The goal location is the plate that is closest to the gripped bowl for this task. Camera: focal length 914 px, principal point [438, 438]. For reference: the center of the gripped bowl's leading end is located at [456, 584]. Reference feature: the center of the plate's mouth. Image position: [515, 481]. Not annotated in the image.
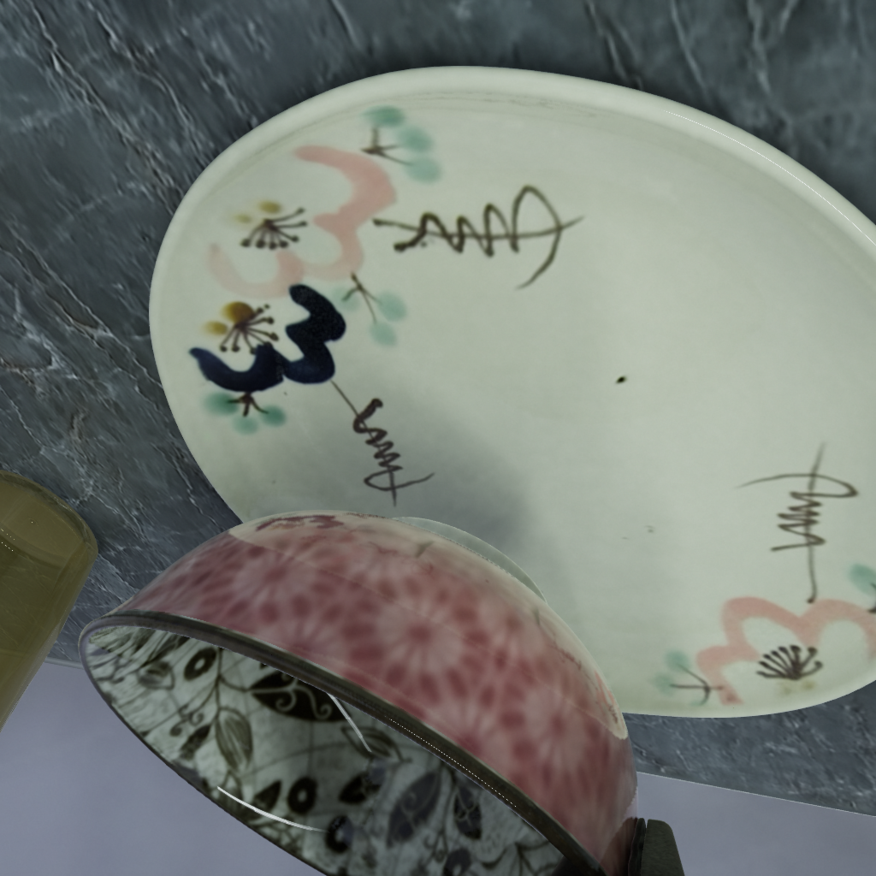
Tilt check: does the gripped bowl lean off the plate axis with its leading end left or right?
right

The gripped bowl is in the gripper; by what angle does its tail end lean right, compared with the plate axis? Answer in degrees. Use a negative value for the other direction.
-5

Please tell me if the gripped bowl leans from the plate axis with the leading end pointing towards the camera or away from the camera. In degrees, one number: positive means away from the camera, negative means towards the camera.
-4

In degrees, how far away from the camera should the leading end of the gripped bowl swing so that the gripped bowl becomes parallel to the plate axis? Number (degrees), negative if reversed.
+4

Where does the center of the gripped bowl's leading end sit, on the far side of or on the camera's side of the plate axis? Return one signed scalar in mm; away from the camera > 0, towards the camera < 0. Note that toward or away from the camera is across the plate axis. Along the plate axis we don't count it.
+7.9

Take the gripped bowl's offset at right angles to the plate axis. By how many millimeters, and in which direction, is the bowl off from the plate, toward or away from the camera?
7.9 mm away from the camera

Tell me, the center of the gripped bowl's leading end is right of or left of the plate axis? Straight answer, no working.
left

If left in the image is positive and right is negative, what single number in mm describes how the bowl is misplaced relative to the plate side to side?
+3.6 mm
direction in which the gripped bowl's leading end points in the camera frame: [0.43, -0.69, 0.58]
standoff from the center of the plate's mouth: 28.0 mm
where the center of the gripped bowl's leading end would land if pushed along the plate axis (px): [494, 494]
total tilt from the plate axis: 6°
